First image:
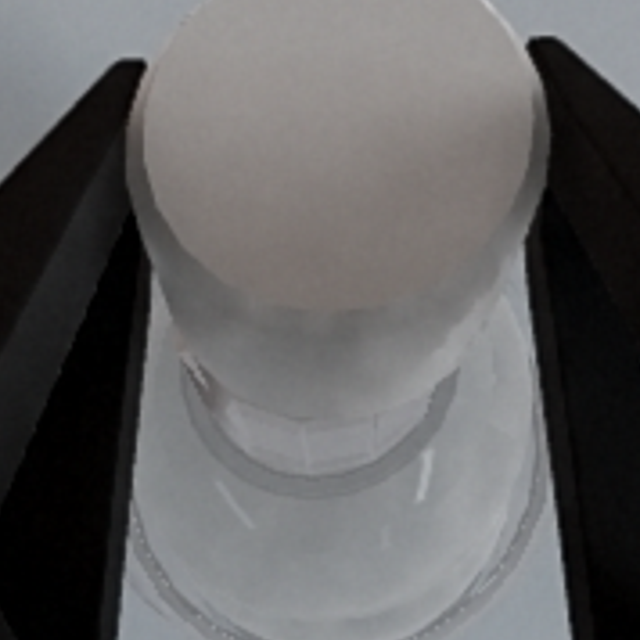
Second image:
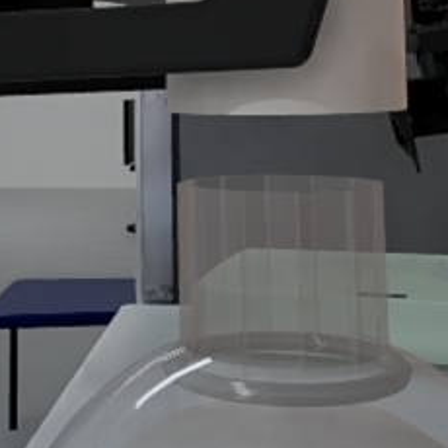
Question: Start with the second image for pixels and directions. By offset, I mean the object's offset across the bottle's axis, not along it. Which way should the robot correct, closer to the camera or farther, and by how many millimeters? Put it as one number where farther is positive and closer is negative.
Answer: +3 mm
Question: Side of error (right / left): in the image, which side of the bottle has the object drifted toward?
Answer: Right
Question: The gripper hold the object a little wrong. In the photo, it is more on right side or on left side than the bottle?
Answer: Right side
